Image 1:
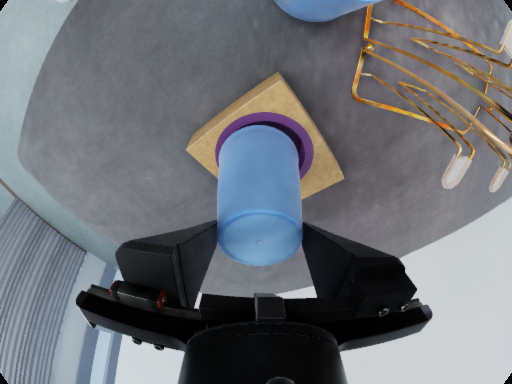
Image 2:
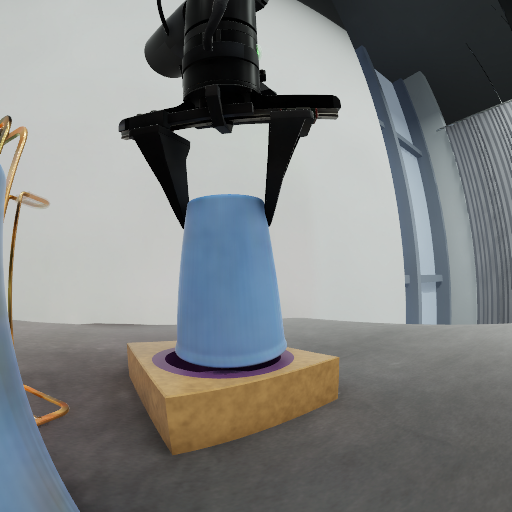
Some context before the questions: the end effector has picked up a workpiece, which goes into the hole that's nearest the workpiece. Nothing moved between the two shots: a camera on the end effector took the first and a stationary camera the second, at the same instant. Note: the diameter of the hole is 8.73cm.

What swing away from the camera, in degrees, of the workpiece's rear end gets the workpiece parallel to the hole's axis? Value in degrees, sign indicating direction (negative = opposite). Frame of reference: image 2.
8
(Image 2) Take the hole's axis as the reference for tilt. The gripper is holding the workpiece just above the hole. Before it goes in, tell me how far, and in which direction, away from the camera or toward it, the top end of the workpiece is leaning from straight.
8 degrees, toward the camera
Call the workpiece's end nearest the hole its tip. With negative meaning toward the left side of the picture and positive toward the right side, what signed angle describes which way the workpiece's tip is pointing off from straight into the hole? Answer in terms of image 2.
+2°
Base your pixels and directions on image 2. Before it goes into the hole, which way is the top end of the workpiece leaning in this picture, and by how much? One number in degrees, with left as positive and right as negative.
2°
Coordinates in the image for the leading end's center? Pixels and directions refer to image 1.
[258, 162]
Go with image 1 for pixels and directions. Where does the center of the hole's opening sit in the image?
[264, 157]
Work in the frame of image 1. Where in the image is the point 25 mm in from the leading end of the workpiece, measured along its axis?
[258, 175]
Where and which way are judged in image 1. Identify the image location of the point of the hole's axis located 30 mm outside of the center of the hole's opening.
[265, 175]
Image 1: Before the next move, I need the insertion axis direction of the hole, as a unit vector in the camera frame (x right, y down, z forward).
[0.01, -0.70, 0.71]
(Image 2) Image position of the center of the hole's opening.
[222, 356]
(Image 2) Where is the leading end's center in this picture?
[230, 346]
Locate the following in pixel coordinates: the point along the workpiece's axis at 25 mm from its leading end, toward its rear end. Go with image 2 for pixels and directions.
[229, 314]
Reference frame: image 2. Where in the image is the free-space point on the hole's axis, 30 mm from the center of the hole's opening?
[221, 317]
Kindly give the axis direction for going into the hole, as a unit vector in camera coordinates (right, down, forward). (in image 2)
[0.02, 0.99, -0.14]
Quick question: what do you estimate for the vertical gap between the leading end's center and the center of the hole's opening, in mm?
7.9
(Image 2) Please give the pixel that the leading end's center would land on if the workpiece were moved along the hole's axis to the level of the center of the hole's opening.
[231, 356]
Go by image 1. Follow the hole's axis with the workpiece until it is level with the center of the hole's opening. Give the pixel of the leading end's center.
[258, 158]
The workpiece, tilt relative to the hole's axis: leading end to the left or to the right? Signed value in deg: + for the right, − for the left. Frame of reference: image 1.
-1
